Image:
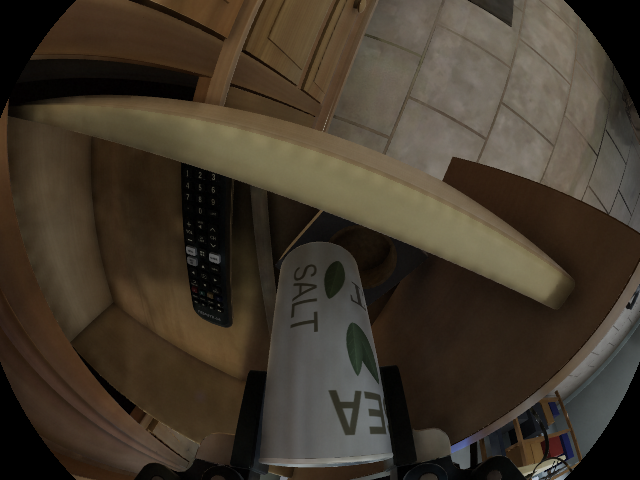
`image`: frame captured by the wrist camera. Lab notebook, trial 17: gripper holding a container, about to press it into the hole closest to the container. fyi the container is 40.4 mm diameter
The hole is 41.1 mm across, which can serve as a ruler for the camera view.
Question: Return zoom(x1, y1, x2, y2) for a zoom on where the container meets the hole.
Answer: zoom(50, 100, 430, 480)
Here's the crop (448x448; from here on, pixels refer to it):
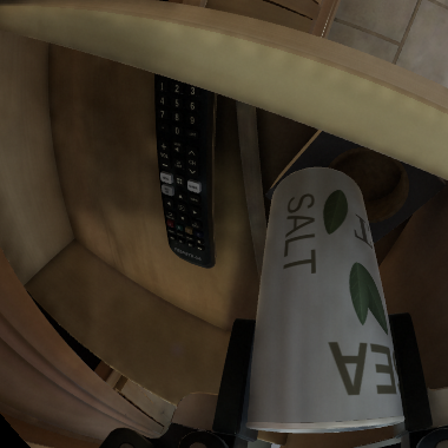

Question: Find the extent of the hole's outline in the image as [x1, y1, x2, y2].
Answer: [326, 151, 405, 220]

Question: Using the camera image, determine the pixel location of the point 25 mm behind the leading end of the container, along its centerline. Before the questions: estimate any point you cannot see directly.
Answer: (318, 245)

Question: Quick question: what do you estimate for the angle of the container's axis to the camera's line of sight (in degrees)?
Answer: 41

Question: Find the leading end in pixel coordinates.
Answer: (317, 202)

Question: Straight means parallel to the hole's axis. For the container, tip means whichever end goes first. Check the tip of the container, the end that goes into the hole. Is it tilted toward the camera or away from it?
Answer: Toward the camera

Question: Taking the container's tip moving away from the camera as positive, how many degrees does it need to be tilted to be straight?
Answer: 8°

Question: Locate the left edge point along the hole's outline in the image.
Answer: (327, 180)

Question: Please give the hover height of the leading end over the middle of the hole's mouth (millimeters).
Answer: 24

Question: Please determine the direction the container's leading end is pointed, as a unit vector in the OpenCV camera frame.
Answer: [-0.03, -0.55, 0.83]

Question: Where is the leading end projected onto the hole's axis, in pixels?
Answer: (364, 213)

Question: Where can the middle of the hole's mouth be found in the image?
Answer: (365, 188)

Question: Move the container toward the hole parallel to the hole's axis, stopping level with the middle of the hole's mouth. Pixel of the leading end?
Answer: (325, 178)

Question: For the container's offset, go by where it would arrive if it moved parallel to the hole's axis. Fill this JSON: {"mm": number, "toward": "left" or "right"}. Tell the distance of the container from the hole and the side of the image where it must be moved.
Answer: {"mm": 21, "toward": "right"}

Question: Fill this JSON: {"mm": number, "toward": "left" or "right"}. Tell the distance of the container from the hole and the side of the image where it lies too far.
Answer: {"mm": 21, "toward": "left"}

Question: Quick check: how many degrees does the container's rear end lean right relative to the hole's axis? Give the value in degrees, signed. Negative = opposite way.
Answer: 13

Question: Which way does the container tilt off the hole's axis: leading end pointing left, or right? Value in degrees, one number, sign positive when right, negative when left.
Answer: -13

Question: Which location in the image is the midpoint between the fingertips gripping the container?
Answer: (324, 330)
